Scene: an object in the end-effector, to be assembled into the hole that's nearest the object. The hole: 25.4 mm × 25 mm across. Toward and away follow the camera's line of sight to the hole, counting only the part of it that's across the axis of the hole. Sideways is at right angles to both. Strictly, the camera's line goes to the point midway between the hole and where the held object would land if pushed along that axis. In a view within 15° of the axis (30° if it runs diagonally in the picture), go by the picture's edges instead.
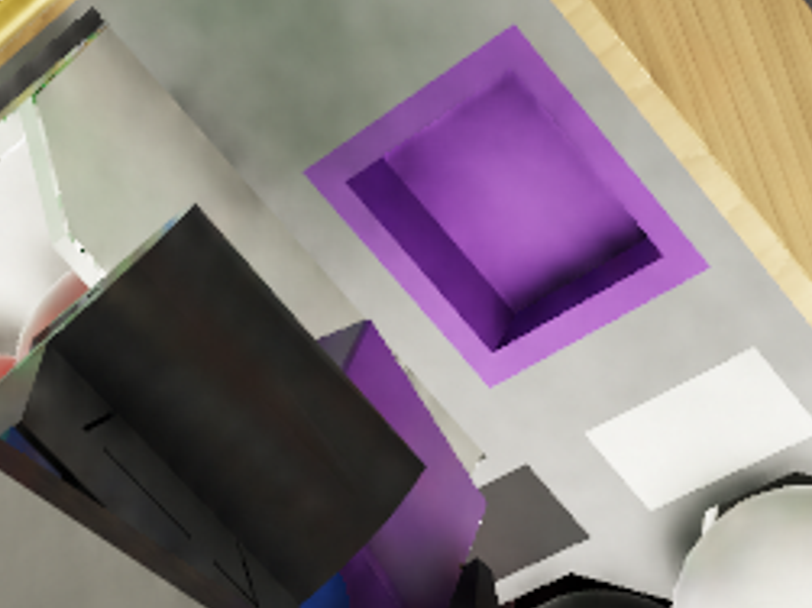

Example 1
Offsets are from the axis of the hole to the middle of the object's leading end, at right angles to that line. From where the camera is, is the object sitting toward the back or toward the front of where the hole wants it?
back
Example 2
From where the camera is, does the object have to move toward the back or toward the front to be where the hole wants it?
front
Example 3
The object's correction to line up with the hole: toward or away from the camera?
Toward
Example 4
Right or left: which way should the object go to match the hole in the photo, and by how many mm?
Right, 1.6 mm
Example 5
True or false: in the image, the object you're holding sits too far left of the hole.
True
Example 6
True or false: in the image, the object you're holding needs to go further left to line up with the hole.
False
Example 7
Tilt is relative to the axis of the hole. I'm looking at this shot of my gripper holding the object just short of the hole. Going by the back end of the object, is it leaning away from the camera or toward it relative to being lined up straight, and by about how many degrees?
Toward the camera, 7°
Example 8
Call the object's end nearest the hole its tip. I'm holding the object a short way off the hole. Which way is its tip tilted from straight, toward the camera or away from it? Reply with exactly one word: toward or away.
away
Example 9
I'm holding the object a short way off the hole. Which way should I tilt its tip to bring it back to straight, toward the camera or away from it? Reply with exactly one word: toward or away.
toward
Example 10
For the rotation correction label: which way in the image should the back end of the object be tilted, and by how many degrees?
Left, 4°
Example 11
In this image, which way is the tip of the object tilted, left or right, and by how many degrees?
Left, 4 degrees
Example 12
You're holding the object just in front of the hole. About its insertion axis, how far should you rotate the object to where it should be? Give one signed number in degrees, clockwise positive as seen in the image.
-10°
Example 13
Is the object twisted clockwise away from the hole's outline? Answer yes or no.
Yes
